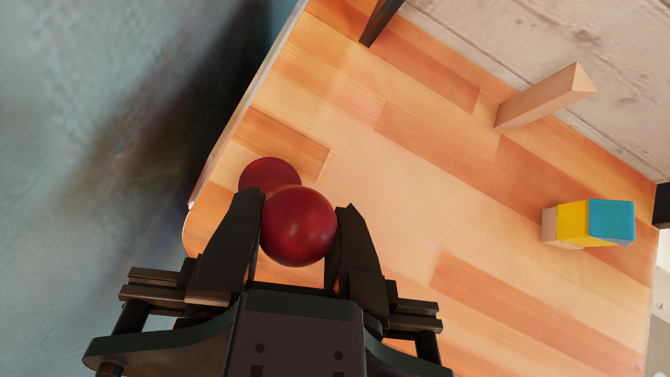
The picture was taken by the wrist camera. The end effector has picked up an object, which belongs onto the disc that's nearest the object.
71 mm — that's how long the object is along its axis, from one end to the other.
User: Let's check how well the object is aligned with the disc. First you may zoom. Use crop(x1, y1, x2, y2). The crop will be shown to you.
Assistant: crop(140, 110, 400, 370)
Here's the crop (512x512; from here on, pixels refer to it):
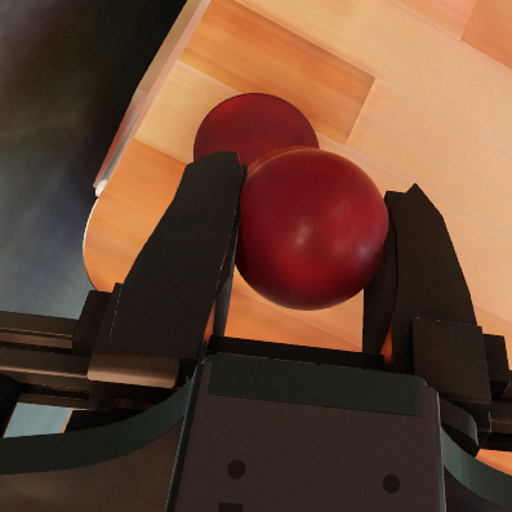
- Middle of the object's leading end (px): (299, 219)
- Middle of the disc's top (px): (259, 153)
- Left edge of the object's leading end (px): (225, 216)
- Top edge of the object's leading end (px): (302, 146)
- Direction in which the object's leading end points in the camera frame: [-0.15, 0.05, 0.99]
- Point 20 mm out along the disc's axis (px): (270, 139)
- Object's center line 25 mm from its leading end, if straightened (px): (323, 207)
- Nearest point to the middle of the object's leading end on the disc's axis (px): (280, 127)
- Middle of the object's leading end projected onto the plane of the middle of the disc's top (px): (275, 232)
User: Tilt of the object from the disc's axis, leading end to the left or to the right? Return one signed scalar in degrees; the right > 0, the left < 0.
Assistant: 10
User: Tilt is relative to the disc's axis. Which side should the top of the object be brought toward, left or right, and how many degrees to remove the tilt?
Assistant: Right, 10°
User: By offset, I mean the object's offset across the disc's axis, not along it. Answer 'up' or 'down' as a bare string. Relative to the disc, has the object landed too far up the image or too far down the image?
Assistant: down
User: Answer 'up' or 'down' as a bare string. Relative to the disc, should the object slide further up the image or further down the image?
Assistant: up
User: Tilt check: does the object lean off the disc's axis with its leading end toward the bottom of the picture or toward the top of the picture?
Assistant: Up
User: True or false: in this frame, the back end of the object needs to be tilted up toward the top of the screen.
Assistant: True
